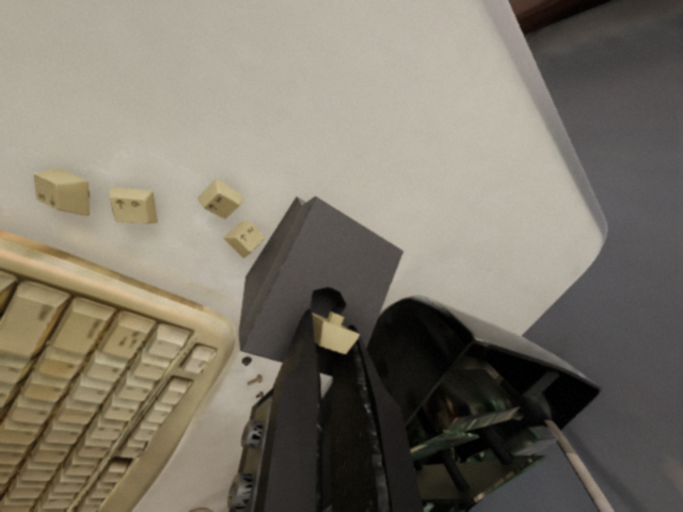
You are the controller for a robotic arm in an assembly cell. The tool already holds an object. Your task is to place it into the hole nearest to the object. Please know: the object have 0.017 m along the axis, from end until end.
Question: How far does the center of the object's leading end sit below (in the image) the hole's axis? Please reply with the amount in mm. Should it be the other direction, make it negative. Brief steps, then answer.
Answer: Leading end at (323, 323), hole at (328, 303)
Gap along the axis ≈ 2.8 mm
Pushed straight in, it lands at (321, 322)
Its miss has a component of 17.8 px toward the bottom of the picture
Scale that way ≈ 2.18 px/mm
Offset = 17.8 / 2.18 = 8.2 mm
=> 8.2
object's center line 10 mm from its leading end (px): (332, 330)
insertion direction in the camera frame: [-0.43, -0.01, 0.90]
